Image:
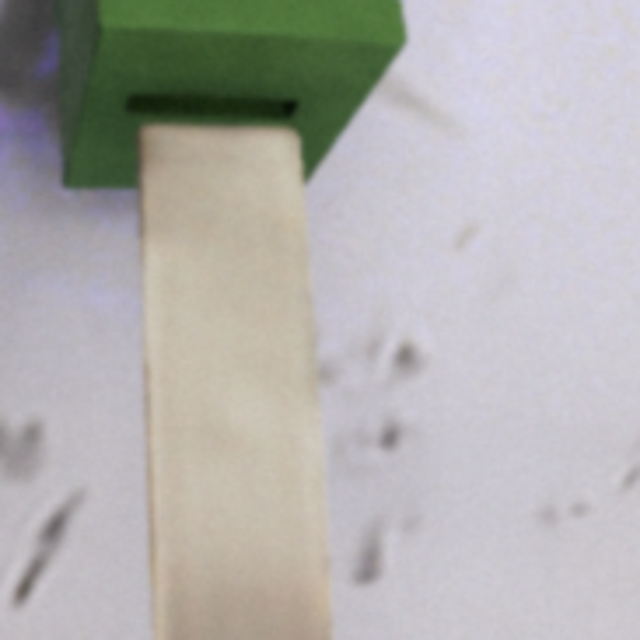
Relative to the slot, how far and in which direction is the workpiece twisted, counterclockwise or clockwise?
It's twisted 4.9° counterclockwise.
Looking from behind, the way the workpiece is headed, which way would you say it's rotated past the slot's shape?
Counterclockwise.
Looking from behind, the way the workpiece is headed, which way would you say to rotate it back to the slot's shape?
Clockwise.
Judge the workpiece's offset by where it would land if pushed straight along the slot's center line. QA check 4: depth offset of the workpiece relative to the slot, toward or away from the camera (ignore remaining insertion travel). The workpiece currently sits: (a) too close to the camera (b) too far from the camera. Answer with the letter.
a
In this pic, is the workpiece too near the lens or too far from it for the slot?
Too near
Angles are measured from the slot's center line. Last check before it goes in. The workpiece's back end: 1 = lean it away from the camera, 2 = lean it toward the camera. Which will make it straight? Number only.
1
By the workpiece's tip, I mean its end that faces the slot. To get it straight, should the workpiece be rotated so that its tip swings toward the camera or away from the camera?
Toward the camera
